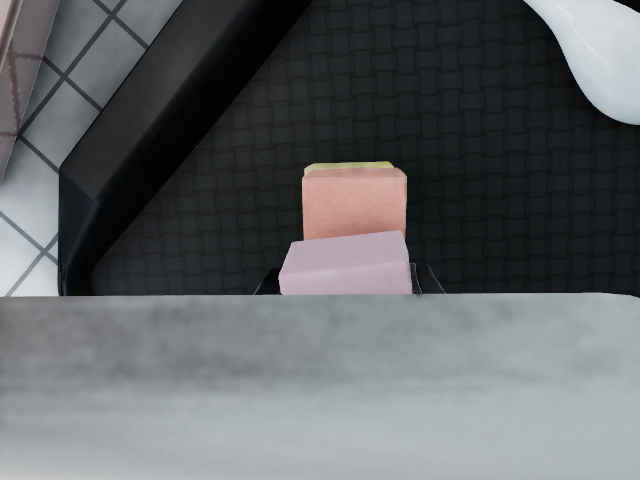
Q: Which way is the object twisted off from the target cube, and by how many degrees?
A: Counterclockwise, 5°
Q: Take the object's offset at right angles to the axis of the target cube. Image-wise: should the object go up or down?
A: Up
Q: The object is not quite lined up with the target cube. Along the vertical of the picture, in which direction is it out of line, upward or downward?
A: Downward
